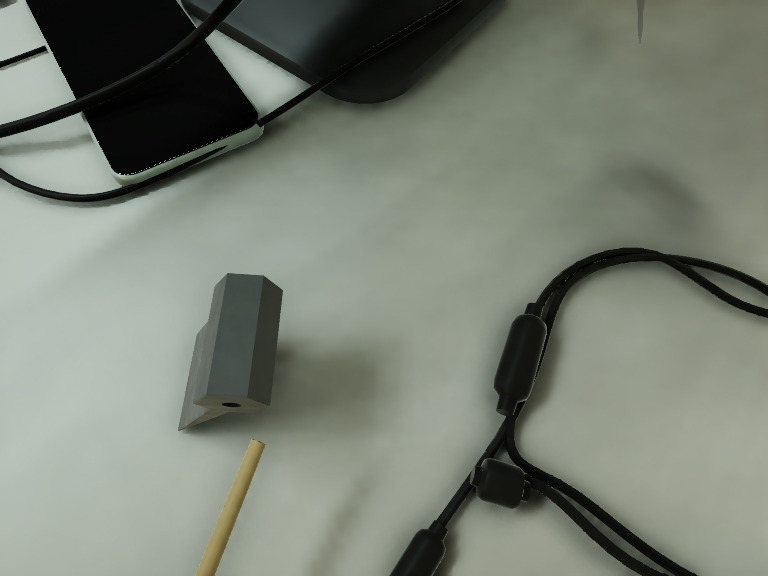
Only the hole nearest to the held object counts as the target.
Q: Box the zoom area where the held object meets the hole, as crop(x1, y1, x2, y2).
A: crop(160, 380, 330, 550)
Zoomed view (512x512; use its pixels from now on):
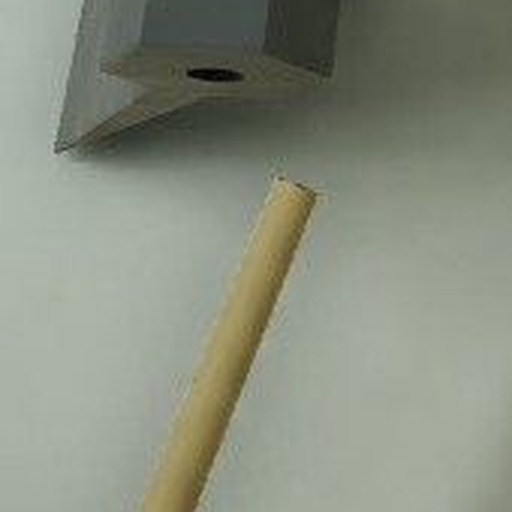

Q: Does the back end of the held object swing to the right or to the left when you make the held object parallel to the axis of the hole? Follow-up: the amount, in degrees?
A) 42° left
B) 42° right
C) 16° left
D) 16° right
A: D

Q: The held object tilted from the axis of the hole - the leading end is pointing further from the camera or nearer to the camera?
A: Nearer

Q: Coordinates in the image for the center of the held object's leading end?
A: [297, 185]

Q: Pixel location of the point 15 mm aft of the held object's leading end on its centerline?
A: [230, 350]

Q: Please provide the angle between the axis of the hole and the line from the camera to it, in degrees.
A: 77°

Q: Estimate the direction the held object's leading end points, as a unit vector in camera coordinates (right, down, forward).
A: [0.32, -0.89, 0.33]

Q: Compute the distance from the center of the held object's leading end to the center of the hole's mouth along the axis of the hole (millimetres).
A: 9.2 mm

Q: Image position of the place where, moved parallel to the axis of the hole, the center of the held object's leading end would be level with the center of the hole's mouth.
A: [308, 87]

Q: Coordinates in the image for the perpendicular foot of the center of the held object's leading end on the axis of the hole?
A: [200, 176]
